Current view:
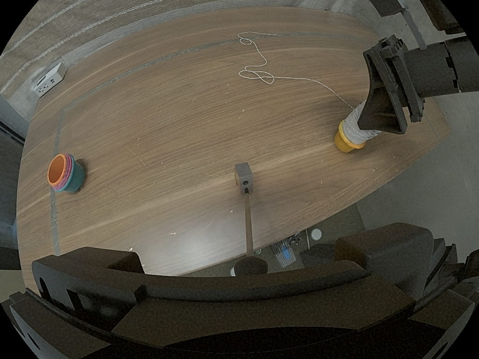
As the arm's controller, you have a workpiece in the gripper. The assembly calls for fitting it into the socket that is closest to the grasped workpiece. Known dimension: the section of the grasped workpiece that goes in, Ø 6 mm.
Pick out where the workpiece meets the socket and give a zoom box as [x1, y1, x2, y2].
[200, 130, 300, 230]
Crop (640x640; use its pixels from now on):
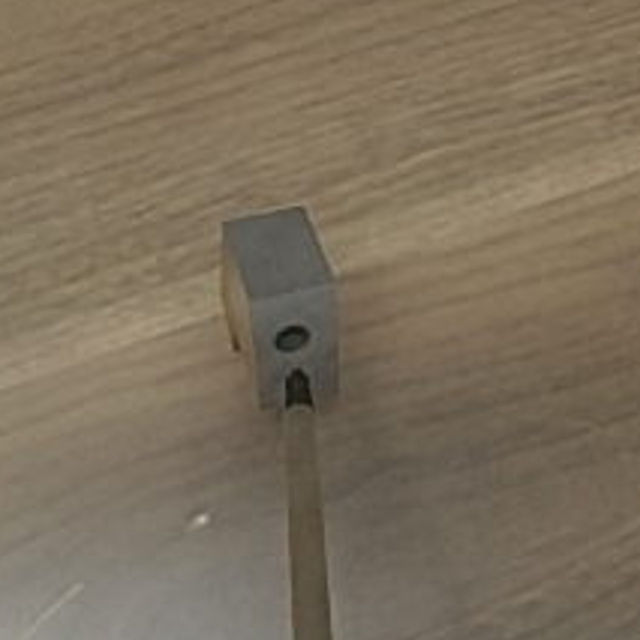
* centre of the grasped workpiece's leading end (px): [296, 370]
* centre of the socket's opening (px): [291, 339]
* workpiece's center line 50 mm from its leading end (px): [307, 556]
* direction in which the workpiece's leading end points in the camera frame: [0.00, -0.57, 0.82]
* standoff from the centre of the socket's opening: 3 mm
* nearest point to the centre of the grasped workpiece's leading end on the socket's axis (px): [295, 348]
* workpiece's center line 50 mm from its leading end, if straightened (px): [372, 581]
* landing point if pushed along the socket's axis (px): [293, 361]
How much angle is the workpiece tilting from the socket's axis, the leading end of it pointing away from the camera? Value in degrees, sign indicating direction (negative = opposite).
13
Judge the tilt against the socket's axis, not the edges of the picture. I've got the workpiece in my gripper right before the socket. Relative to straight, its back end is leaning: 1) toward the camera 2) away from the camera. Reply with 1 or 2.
1
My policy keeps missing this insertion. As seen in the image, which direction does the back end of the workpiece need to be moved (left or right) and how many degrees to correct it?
Right, 10 degrees
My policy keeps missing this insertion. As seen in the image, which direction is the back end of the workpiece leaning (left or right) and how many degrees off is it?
Left, 10 degrees
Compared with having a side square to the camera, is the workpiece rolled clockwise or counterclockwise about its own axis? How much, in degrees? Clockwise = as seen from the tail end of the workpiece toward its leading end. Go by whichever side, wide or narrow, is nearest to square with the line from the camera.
Unclear from this view: somewhere between 15 degrees clockwise and 19 degrees counterclockwise. I'd look again from closer, or from another side.
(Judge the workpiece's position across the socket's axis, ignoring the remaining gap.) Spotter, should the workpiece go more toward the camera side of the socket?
Yes
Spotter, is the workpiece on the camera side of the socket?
No
